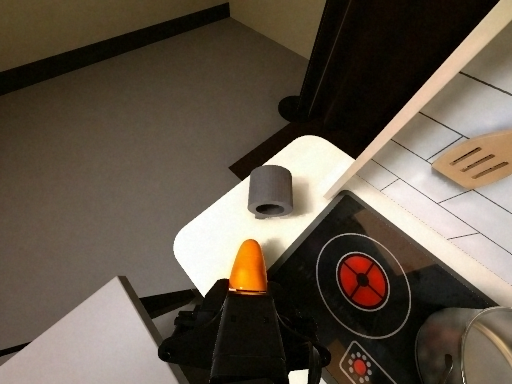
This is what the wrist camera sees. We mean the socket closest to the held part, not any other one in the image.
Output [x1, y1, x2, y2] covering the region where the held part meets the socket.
[180, 170, 310, 300]
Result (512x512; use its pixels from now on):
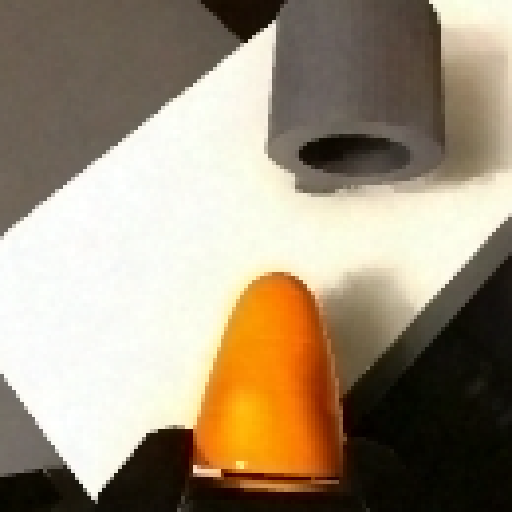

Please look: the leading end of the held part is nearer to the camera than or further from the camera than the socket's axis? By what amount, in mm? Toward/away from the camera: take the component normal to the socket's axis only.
Can't tell exactly from this view: somewhere between 2.0 mm nearer and 11.0 mm further. I'd look again from closer, or from another side.
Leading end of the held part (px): [280, 272]
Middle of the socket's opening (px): [354, 156]
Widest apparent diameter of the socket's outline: 114 px
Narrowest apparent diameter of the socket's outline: 41 px
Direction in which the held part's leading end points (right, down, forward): [0.06, -0.89, 0.45]
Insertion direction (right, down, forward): [0.05, -0.89, 0.45]
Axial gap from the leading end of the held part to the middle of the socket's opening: 33.7 mm
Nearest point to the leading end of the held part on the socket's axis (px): [352, 275]
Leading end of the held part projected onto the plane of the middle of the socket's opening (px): [287, 154]
